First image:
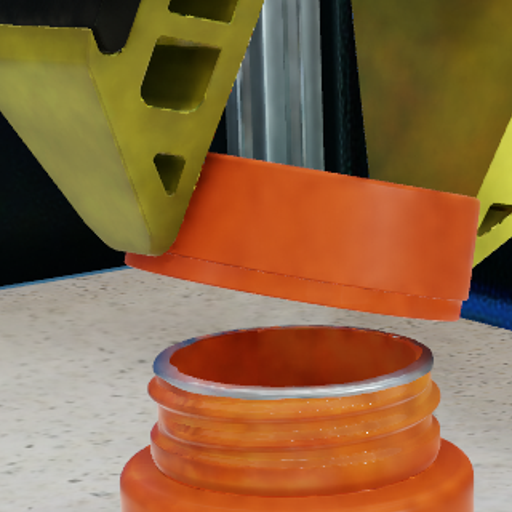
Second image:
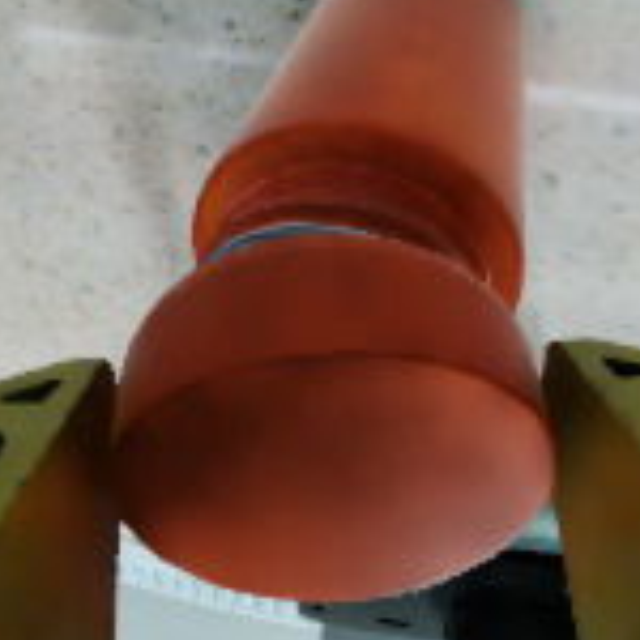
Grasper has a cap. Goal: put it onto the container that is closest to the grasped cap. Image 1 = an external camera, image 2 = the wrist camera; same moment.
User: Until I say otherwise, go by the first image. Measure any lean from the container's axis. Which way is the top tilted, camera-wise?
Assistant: Away from the camera.

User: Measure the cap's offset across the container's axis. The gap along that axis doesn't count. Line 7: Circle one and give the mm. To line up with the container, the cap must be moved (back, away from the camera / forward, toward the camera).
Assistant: Forward, toward the camera, 3.0 mm

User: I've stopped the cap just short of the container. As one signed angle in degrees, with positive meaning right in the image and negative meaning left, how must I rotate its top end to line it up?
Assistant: -11°

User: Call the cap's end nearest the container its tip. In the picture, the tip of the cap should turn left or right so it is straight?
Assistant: right

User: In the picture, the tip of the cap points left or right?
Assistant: left
